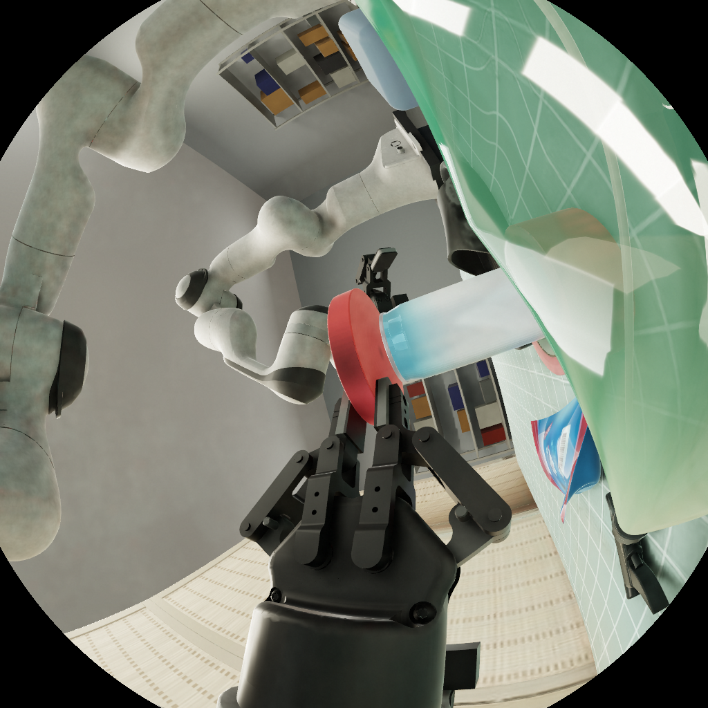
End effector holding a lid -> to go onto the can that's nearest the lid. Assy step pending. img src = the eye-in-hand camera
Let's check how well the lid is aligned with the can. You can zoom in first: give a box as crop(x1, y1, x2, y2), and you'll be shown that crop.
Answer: crop(300, 250, 510, 460)
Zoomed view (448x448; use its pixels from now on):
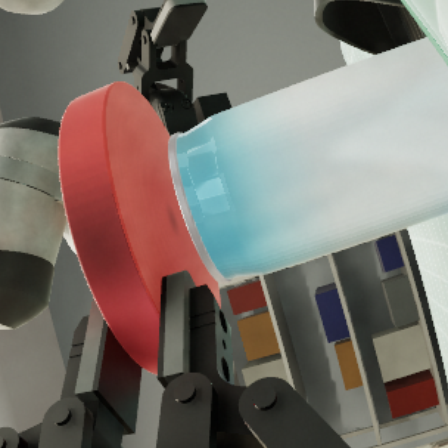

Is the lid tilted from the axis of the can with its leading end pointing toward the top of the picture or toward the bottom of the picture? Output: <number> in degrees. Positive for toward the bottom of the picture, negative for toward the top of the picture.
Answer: +1

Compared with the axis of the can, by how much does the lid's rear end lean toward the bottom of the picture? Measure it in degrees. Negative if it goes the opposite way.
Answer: -1

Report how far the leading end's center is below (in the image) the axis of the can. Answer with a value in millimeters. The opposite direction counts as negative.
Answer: +1

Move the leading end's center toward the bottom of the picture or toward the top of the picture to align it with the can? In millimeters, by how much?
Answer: 1 mm up

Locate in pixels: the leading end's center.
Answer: x=172, y=219

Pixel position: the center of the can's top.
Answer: x=199, y=208

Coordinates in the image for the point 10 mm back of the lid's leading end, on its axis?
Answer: x=145, y=228

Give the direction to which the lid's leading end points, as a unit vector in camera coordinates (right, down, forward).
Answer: [0.89, -0.30, -0.34]

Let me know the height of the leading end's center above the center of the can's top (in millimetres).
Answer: 11

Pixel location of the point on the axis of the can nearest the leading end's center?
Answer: x=168, y=219

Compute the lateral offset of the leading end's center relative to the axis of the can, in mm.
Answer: 5
